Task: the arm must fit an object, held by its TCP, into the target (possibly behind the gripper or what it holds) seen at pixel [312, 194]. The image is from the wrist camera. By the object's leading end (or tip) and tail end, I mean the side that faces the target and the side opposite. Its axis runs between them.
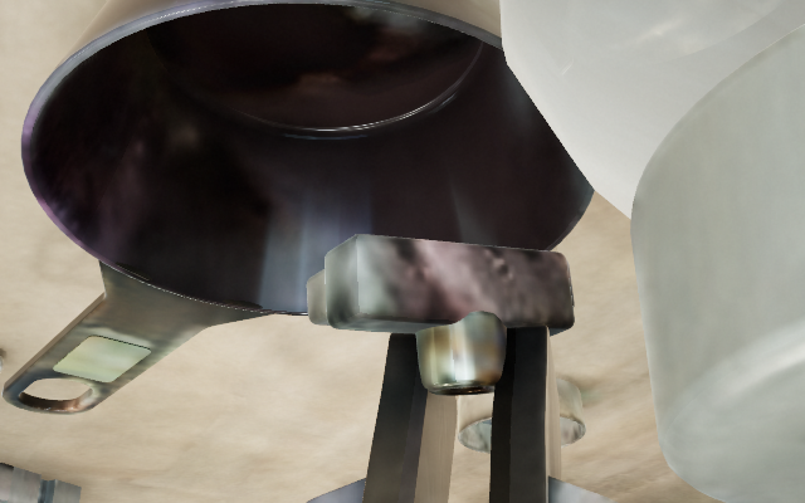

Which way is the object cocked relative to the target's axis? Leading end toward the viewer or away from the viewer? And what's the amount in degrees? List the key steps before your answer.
If it were straight, the object would be seen about 62° from end-on
It's seen about 75° from end-on
Its tail end leans 75 - 62 = 13° away from the viewer, so its leading end points toward the viewer
=> 13° toward
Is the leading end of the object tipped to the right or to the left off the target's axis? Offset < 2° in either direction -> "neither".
Left
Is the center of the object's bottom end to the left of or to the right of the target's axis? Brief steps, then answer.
Leading end at (431, 263), target at (312, 194)
Gap along the axis ≈ 13.1 mm
Pushed straight in, it lands at (428, 191)
Its miss has a component of 116.4 px to the right
Scale that way ≈ 6.24 px/mm
Offset = 116.4 / 6.24 = 18.7 mm
=> Right
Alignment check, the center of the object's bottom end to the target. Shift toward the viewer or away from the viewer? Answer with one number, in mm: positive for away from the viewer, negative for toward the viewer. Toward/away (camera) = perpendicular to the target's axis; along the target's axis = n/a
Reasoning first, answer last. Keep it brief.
Leading end at (431, 263), target at (312, 194)
Gap along the axis ≈ 13.1 mm
Pushed straight in, it lands at (428, 191)
Its miss has a component of 3.2 px toward the viewer
Scale that way ≈ 3.36 px/mm
Offset = 3.2 / 3.36 = 1.0 mm
=> 1.0
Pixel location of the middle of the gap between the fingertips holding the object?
(477, 366)
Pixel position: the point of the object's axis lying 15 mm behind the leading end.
(439, 360)
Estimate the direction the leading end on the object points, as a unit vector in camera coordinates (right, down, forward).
[-0.08, -0.96, 0.27]
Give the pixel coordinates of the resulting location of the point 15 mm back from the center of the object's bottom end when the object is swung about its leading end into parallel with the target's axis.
(434, 353)
